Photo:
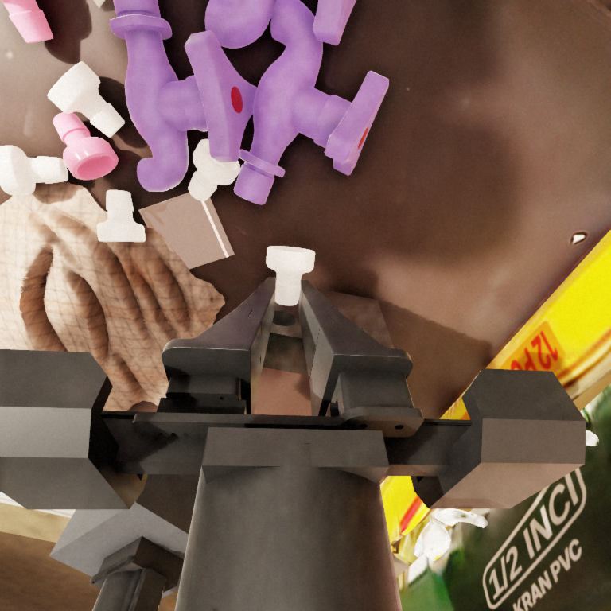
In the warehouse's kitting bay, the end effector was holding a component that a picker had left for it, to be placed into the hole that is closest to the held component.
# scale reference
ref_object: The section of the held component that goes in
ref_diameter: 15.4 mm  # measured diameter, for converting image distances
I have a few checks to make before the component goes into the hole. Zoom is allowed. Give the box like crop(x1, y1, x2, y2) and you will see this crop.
crop(220, 220, 350, 350)
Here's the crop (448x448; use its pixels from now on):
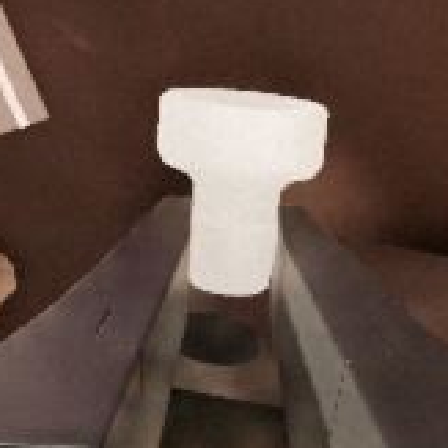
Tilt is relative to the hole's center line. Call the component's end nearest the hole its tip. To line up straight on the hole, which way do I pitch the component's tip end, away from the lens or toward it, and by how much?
Away from the lens, 10.1°
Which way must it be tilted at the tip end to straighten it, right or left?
left
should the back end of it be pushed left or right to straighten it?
right
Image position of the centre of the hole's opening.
(213, 337)
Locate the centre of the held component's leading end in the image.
(228, 284)
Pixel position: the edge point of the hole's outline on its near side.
(208, 363)
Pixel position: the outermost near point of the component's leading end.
(225, 295)
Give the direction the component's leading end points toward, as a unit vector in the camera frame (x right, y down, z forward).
[-0.10, 0.96, 0.27]
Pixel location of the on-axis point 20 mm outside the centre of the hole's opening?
(234, 221)
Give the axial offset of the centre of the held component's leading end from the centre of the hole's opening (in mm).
9 mm
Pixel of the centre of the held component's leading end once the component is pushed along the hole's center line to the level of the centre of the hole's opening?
(218, 338)
